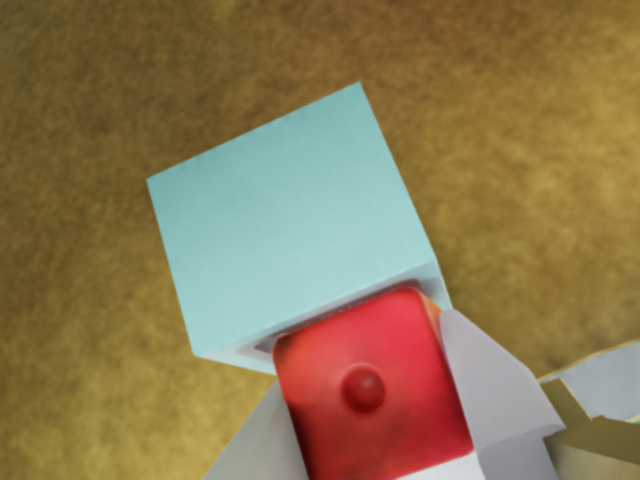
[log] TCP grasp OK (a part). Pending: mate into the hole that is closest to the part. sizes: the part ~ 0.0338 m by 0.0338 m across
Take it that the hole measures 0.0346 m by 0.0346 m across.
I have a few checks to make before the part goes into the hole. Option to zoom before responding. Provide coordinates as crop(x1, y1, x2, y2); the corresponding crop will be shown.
crop(130, 130, 480, 480)
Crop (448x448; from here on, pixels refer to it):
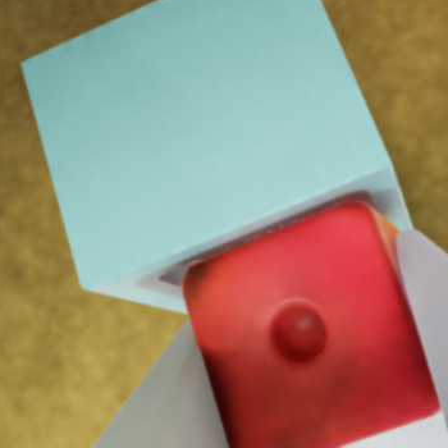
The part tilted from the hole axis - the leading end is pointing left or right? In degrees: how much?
1 deg right
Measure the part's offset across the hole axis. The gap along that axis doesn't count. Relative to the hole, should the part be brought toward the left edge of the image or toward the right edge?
It should be brought toward the left edge.
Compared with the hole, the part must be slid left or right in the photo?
Left
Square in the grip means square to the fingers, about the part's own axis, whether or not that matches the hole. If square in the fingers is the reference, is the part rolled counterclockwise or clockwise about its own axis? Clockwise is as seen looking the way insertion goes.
Counterclockwise
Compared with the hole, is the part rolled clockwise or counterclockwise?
Counterclockwise
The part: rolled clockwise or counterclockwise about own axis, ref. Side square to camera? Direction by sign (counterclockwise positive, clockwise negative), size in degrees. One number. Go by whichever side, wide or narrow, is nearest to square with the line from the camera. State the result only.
14
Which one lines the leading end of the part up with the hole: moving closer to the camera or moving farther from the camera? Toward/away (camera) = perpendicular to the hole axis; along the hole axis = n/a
Farther
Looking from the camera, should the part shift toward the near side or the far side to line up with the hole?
Far side
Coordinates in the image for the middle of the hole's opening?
(272, 254)
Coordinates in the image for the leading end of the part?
(293, 243)
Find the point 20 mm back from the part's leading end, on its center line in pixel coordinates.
(331, 354)
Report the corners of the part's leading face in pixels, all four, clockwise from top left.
(172, 268), (359, 190), (396, 222), (242, 284)
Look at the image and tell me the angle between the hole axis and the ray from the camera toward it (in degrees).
78
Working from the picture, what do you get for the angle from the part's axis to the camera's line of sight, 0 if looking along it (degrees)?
78
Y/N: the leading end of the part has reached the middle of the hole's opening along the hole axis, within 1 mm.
Yes
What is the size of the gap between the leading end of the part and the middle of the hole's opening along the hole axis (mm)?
1
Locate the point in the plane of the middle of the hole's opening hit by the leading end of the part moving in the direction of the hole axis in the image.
(292, 241)
